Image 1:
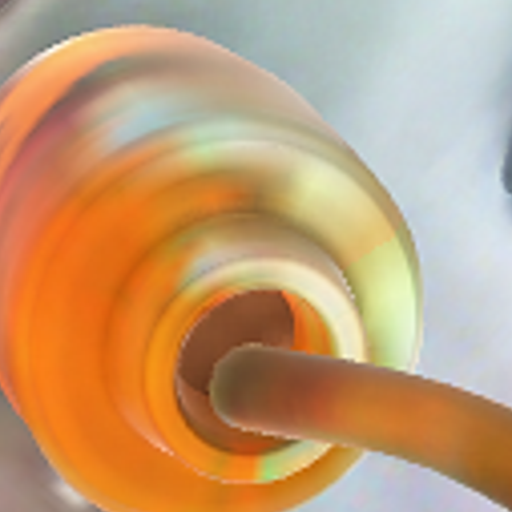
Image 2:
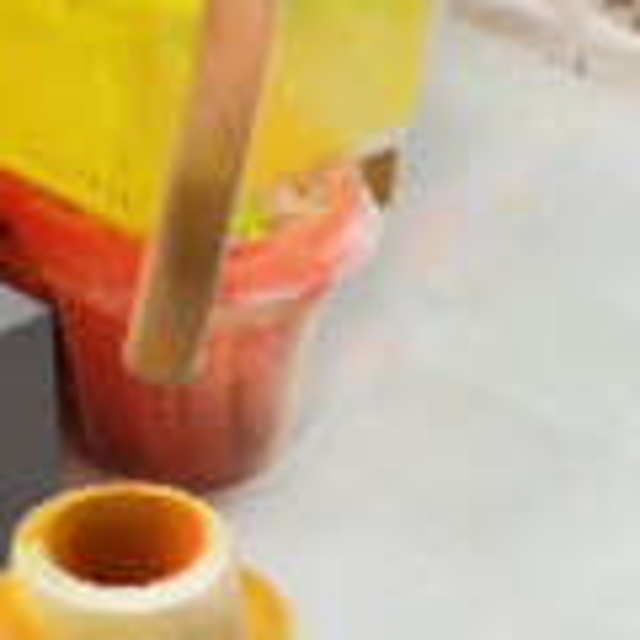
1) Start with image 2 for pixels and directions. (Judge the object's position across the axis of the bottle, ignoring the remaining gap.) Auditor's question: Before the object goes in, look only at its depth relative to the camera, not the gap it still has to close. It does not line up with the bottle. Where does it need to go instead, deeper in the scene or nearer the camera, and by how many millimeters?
Nearer the camera, 3.9 mm

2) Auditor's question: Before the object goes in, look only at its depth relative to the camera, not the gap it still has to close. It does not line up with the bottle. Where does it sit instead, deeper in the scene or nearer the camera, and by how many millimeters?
Deeper in the scene, 3.9 mm

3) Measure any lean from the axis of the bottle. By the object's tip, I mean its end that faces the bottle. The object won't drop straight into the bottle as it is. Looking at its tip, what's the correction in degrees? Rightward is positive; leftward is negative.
+4°

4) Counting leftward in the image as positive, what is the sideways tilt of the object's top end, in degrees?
-4°

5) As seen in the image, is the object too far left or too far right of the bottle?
Too far right

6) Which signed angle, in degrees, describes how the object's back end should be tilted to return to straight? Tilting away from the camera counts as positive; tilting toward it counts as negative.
+10°
